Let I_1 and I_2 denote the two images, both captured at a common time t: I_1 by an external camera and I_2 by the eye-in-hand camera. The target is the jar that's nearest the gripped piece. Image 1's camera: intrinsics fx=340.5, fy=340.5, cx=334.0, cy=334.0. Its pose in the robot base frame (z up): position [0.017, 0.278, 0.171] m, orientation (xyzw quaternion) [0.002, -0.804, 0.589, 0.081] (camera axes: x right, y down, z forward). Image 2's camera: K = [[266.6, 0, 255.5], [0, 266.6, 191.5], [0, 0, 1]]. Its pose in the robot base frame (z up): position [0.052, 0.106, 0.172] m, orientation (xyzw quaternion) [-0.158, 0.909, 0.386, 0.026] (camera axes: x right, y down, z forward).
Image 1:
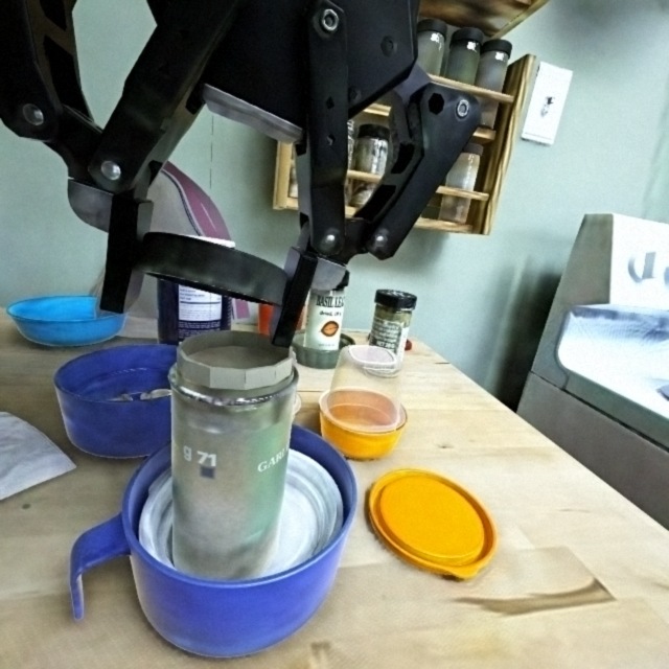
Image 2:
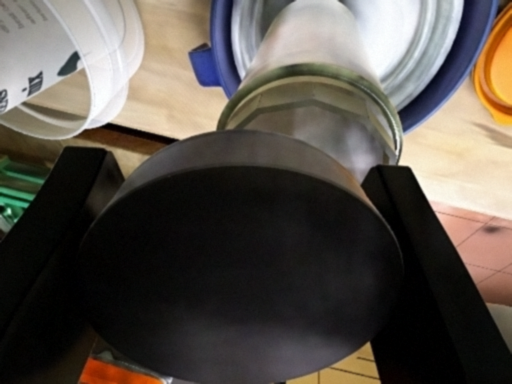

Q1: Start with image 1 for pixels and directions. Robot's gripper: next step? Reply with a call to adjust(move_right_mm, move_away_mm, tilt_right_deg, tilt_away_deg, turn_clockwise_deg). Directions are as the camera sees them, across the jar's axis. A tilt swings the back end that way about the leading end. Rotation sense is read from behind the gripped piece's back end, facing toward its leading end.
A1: adjust(9.9, 0.9, -10, -15, 0)
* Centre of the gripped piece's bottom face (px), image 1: (213, 290)
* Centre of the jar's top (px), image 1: (238, 347)
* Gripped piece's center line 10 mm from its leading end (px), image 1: (219, 263)
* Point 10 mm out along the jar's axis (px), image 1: (239, 323)
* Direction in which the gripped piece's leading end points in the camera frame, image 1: [-0.22, 0.97, -0.01]
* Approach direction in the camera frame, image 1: [-0.13, 0.95, 0.29]
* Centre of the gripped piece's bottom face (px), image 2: (243, 253)
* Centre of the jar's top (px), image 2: (300, 183)
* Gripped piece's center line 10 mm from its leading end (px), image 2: (242, 296)
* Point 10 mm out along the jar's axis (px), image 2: (297, 213)
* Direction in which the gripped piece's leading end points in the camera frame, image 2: [-0.04, -0.51, 0.86]
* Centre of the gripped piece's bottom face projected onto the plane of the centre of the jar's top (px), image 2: (261, 179)
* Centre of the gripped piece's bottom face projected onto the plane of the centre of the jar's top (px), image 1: (211, 347)
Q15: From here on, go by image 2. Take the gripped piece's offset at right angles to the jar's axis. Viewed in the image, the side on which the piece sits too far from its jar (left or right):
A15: Left
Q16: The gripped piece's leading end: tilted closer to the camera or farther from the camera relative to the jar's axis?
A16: Farther
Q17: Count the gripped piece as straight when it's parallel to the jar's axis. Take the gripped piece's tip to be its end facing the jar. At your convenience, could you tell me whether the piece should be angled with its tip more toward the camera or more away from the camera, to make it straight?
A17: Toward
